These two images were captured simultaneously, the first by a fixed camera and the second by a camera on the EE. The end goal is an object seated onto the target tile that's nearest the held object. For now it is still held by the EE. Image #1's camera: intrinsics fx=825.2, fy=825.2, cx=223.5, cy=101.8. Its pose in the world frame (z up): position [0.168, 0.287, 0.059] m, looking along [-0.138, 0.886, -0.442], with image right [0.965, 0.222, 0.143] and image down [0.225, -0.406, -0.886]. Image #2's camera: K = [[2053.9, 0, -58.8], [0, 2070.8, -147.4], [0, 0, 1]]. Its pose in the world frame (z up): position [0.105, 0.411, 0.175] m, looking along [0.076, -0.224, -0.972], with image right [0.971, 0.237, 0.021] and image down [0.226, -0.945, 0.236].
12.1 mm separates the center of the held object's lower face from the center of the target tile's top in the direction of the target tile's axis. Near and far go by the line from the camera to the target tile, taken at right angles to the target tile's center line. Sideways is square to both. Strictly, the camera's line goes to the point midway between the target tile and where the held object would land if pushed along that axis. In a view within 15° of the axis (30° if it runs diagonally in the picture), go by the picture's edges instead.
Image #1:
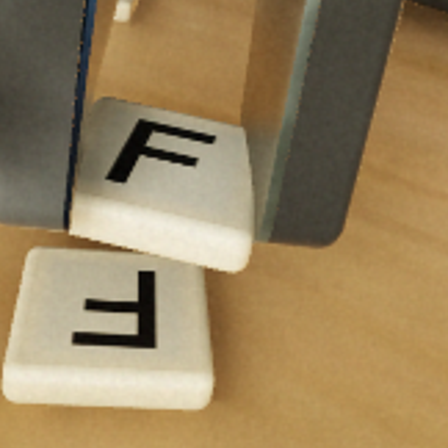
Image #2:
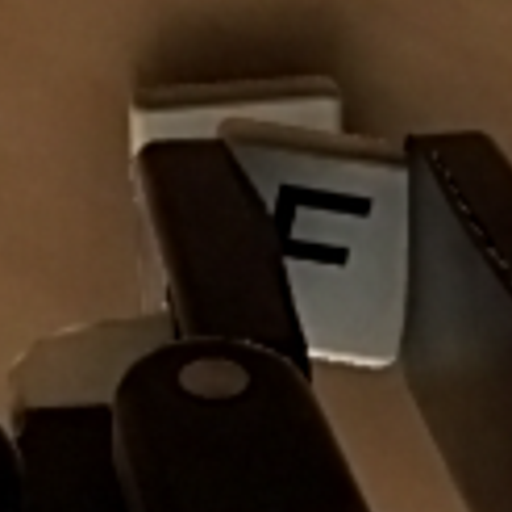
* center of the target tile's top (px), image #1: (114, 305)
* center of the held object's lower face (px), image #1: (160, 193)
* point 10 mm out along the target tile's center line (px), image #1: (123, 220)
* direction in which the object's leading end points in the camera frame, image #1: [-0.15, 0.87, 0.47]
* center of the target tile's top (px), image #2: (241, 194)
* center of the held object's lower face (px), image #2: (302, 231)
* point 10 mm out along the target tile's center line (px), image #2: (261, 241)
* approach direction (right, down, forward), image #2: [-0.02, -0.24, 0.97]
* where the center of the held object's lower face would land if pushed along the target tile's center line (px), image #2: (276, 174)
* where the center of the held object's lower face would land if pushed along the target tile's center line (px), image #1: (147, 296)
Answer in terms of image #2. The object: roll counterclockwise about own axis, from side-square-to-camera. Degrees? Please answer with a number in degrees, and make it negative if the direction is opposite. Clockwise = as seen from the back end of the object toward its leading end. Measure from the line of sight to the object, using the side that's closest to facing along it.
-35
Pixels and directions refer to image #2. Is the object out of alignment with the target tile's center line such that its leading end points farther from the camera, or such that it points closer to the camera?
closer
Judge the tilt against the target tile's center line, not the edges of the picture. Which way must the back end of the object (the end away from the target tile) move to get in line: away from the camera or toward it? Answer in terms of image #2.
Toward it
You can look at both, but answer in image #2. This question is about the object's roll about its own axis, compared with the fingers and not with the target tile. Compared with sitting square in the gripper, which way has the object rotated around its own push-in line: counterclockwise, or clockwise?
It has rotated clockwise, by 12 degrees.
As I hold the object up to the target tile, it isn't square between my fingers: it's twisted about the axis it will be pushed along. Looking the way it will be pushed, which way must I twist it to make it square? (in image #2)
Counterclockwise
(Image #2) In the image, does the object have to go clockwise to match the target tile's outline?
No.
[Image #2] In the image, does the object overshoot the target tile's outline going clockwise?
Yes.
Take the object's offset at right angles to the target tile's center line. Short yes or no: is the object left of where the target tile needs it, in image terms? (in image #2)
No
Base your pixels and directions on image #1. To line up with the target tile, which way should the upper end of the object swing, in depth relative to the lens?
Away from the lens
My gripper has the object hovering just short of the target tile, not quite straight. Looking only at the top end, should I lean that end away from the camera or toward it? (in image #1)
Away from the camera.
